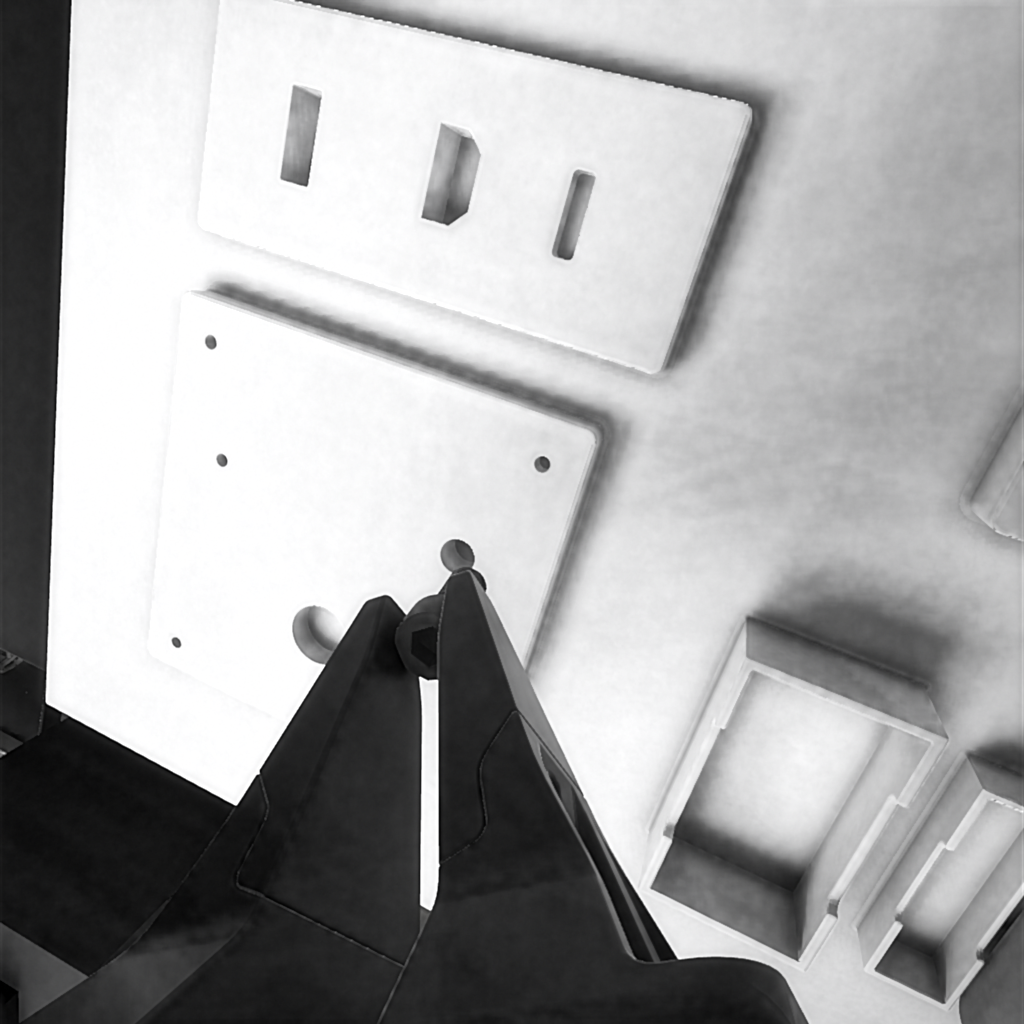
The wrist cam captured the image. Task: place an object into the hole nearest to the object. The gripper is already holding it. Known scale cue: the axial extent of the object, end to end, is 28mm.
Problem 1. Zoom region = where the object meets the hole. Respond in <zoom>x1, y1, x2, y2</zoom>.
<zoom>320, 470, 620, 770</zoom>
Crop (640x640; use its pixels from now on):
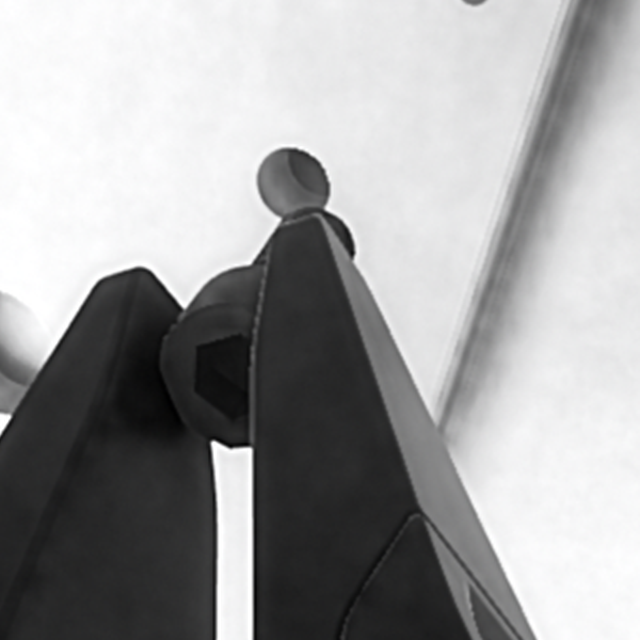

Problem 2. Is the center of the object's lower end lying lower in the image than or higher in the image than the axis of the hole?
higher

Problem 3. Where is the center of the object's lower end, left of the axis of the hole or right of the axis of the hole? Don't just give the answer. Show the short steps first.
Leading end at (314, 245), hole at (292, 185)
Gap along the axis ≈ 22.4 mm
Pushed straight in, it lands at (390, 172)
Its miss has a component of 98.9 px right
Scale that way ≈ 8.42 px/mm
Offset = 98.9 / 8.42 = 11.7 mm
Final answer: right

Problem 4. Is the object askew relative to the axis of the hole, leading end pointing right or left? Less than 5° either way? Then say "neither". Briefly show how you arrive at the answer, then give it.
Leading end at (314, 245)
20 mm back along its center line: (262, 332)
If it were straight, that would be at (224, 330)
The difference has a component of 37.2 px right
At about 11.09 px/mm, that's 37.2 / 11.09 = 3.4 mm
Its rear end leans asin(3.4 / 20) = 10° that way, so its leading end points left
Final answer: left

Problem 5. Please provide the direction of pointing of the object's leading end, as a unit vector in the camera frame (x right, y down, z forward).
[0.15, -0.26, 0.95]

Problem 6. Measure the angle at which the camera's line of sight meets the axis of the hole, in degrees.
30

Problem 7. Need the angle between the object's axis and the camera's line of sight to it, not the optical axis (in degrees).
25

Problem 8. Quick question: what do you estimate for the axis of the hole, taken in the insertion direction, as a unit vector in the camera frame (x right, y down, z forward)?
[0.32, -0.26, 0.91]
